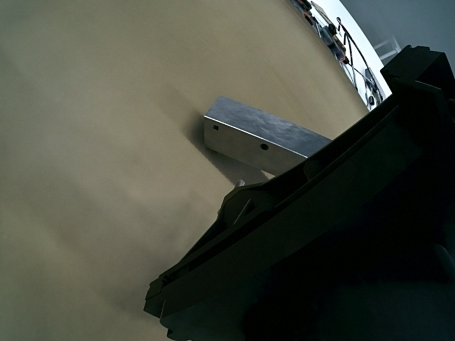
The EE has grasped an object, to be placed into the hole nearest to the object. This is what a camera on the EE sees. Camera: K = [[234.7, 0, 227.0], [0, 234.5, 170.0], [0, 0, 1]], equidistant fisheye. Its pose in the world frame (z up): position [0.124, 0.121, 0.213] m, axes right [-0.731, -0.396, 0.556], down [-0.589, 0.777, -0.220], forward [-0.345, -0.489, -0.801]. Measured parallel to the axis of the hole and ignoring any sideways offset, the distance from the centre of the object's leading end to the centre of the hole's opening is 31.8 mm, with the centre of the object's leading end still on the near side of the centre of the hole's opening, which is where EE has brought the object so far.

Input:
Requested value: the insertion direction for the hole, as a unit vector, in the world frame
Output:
[-0.02, -1.00, 0.00]

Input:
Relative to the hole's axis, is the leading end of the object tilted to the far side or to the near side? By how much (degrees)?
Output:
Hard to tell from this view: probably between 31° to the near side and 11° to the far side. A closer look or another angle would help.

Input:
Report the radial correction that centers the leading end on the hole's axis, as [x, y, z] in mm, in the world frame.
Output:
[-1.6, 0.0, 5.8]

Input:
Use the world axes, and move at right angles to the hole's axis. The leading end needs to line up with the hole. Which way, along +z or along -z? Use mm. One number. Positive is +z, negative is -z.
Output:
5.8

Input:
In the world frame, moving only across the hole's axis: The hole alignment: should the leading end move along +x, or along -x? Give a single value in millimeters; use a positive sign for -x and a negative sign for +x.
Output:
1.6

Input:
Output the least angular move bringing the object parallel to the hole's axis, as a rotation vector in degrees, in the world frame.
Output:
[0, 0, 1]

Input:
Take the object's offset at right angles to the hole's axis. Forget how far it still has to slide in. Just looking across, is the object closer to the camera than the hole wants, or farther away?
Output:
farther away

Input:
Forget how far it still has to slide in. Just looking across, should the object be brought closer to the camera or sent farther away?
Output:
closer

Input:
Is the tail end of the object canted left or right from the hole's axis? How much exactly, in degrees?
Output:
Unclear from this view: somewhere between 25° left and 17° right. I'd look again from closer, or from another side.

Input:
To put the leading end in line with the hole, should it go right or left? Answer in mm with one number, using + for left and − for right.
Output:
-4.1

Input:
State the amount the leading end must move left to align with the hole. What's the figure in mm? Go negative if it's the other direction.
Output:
-4.1

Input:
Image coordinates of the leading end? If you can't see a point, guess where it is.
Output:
(241, 181)

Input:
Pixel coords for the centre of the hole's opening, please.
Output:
(264, 147)

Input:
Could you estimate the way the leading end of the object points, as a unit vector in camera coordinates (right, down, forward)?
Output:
[0.43, -0.75, 0.50]

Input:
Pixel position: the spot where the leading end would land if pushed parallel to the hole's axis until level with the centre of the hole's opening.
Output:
(257, 147)
